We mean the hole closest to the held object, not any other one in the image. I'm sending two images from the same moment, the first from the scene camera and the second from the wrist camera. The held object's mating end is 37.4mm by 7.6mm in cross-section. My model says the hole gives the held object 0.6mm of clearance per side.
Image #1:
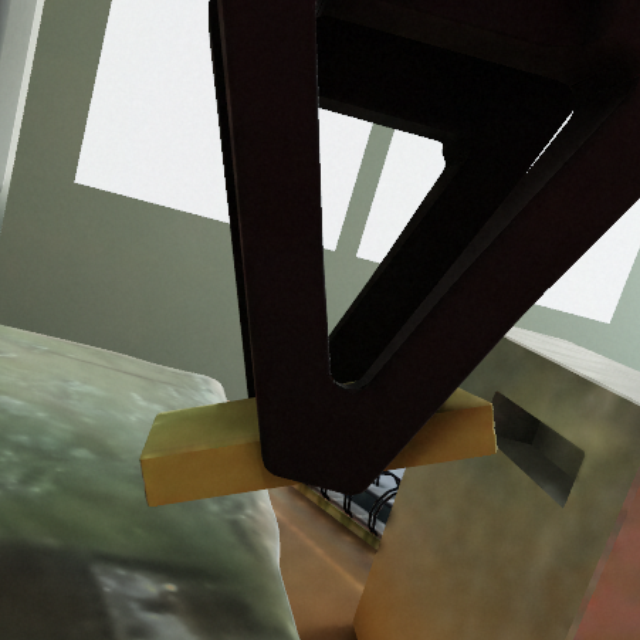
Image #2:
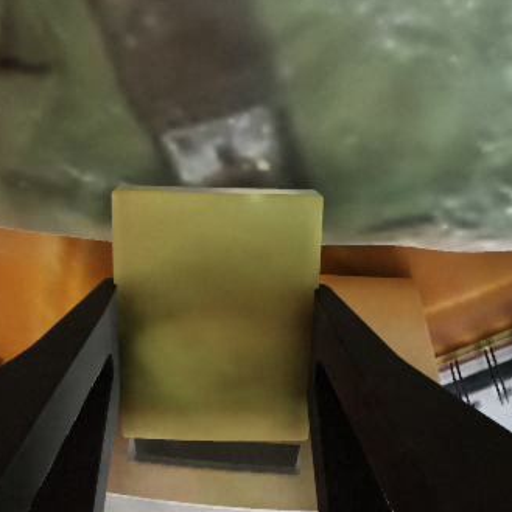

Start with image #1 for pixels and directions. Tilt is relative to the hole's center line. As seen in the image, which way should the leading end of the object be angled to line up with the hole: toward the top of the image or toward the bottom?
bottom

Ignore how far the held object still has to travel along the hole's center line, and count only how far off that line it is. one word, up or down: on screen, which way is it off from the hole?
up

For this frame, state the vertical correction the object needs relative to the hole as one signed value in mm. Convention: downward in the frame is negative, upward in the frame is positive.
-2.8 mm

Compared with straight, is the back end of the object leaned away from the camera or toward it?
Away from the camera

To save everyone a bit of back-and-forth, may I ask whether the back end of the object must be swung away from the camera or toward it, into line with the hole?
Toward
